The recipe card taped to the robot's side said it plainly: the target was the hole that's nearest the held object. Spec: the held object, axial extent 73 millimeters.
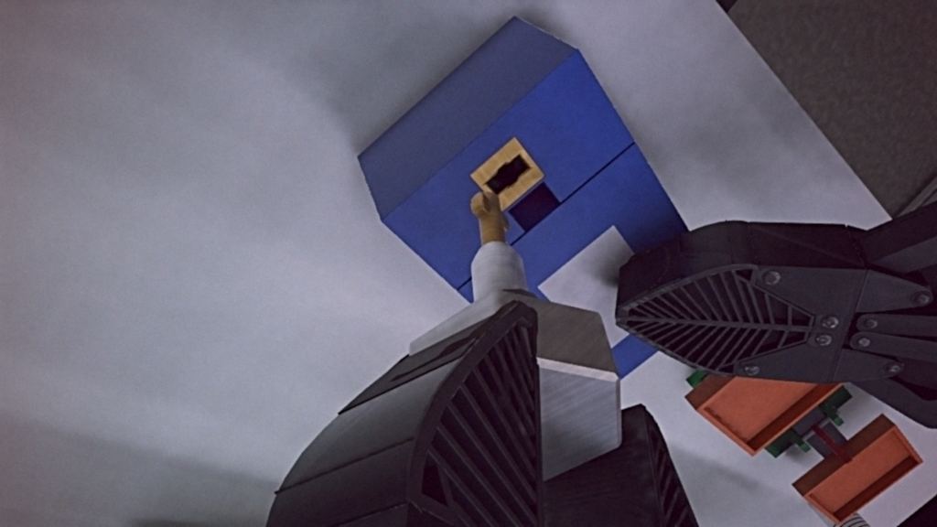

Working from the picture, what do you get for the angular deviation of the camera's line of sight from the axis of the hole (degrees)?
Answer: 32
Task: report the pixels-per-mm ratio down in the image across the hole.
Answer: 3.0
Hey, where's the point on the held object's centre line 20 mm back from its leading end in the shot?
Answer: [493, 242]
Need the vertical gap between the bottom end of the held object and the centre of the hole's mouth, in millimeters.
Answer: 22.7
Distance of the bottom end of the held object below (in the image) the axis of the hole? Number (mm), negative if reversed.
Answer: -6.1
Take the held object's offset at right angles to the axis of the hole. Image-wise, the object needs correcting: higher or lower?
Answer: Lower
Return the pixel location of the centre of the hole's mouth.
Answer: [508, 175]
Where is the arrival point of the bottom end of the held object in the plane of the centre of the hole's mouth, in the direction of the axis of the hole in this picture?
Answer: [463, 162]
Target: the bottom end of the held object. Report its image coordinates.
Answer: [487, 195]
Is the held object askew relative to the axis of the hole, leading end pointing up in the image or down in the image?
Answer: Up
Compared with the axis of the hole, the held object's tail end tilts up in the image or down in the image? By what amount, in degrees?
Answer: 8° down
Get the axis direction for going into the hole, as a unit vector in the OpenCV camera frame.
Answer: [-0.29, -0.52, 0.81]
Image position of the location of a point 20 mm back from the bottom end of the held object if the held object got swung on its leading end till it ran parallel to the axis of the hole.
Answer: [513, 230]
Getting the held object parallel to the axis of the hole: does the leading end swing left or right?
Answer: Left
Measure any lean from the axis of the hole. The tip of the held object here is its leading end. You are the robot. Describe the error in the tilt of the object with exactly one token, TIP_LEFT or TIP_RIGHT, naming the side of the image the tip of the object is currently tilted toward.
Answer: TIP_RIGHT
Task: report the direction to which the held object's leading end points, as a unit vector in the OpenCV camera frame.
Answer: [-0.05, -0.65, 0.76]
